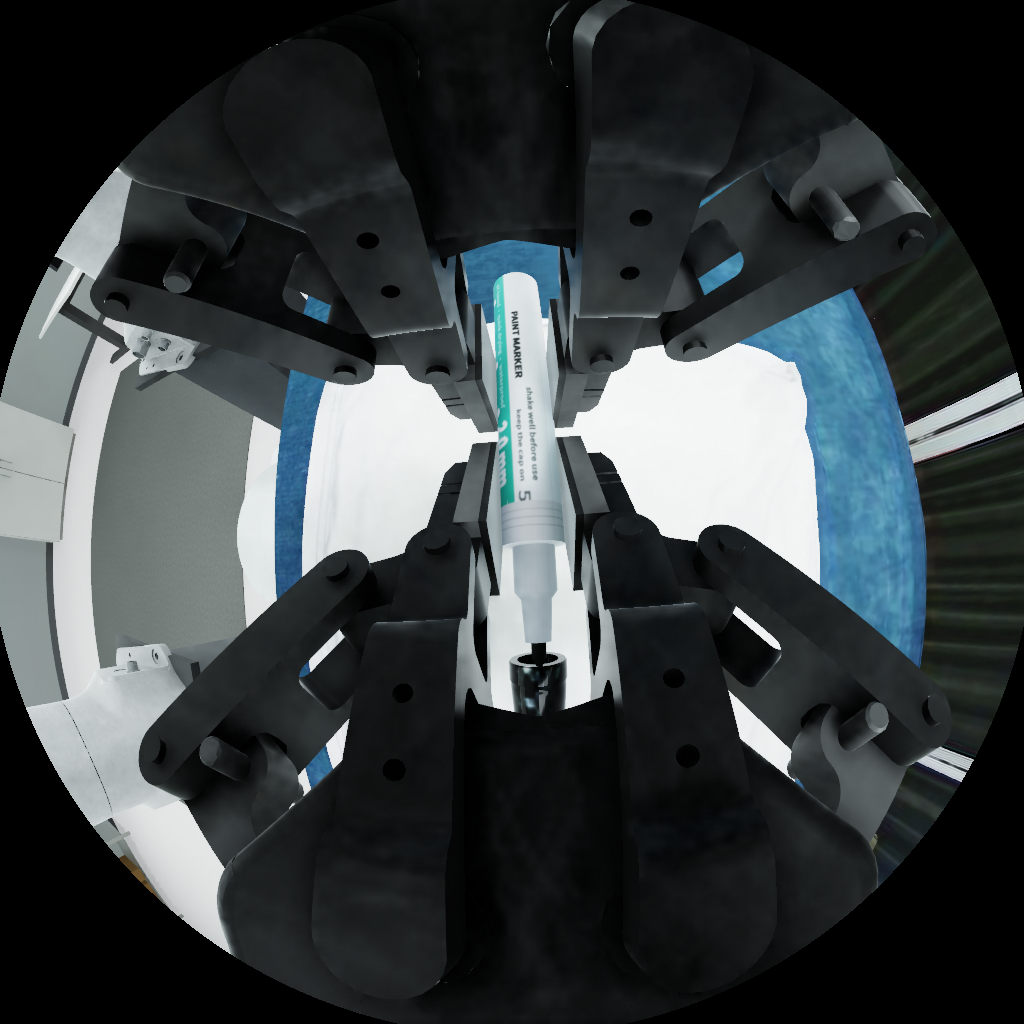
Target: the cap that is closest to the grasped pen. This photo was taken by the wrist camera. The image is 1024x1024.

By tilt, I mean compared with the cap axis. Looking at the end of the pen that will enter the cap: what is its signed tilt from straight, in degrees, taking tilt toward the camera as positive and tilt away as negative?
6°

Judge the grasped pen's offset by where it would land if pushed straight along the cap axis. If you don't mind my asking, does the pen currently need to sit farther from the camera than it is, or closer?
farther

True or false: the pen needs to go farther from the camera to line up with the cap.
True
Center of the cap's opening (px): (537,658)
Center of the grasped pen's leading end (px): (539,666)
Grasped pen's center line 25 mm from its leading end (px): (534,570)
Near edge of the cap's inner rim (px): (537,664)
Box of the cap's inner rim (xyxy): [517, 653, 558, 664]
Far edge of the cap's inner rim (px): (537,653)
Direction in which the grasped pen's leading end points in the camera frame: [0.05, 0.97, -0.24]
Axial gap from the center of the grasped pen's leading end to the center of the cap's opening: 0.6 mm
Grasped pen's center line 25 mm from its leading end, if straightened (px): (535,570)
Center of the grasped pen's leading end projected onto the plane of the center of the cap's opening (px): (539,668)
